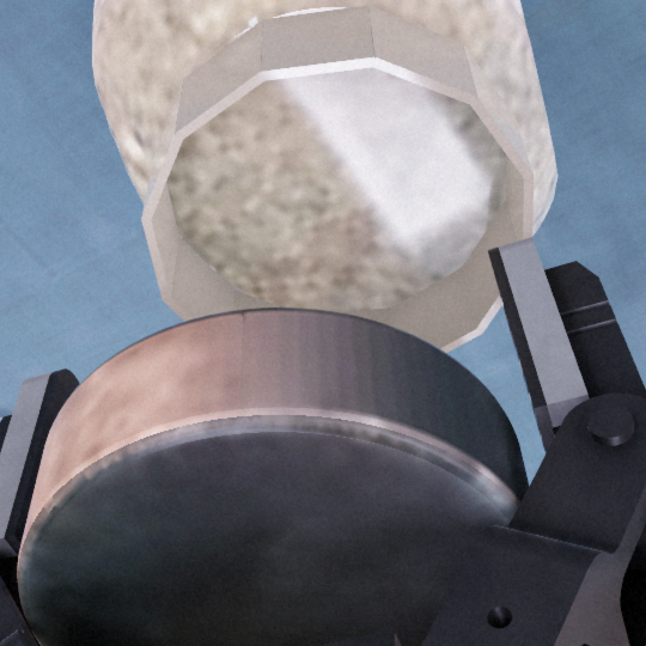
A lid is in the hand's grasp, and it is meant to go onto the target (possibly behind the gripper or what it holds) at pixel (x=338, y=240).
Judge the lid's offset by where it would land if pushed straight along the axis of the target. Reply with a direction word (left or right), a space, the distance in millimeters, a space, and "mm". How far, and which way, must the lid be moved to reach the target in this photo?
right 9.0 mm
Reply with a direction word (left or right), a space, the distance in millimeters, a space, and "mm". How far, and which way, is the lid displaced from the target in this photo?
left 9.0 mm
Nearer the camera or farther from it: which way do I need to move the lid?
Nearer the camera.
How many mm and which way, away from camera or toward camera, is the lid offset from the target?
18.9 mm away from the camera.
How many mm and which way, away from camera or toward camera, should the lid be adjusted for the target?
18.9 mm toward the camera.
